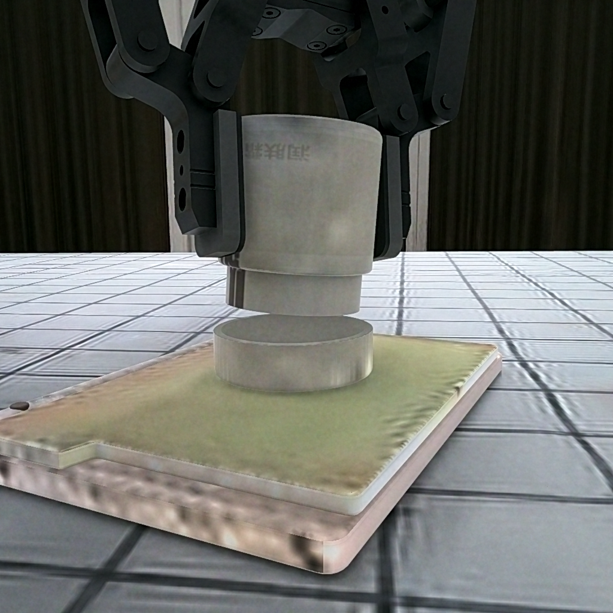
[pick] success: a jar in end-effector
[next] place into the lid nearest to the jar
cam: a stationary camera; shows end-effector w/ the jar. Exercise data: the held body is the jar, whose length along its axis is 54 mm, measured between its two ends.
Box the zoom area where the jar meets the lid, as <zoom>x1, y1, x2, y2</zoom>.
<zoom>160, 80, 460, 380</zoom>
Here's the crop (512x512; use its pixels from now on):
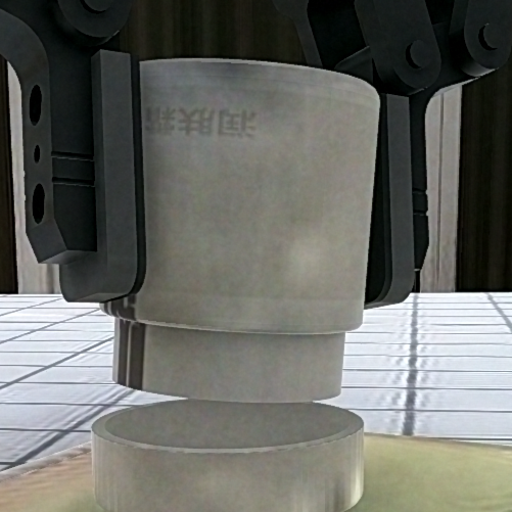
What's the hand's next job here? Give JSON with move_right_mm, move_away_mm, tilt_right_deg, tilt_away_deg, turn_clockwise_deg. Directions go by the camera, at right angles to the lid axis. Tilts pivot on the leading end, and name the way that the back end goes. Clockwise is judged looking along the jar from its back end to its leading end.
{"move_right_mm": 0.0, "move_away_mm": -11.5, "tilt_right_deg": -4, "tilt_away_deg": -2, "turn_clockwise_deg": 0}
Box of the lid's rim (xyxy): [104, 398, 351, 449]
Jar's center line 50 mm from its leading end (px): [244, 103]
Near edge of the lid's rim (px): [228, 449]
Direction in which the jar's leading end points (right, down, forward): [-0.06, 0.99, 0.14]
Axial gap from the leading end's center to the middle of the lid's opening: 4.6 mm
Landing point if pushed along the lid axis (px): [227, 408]
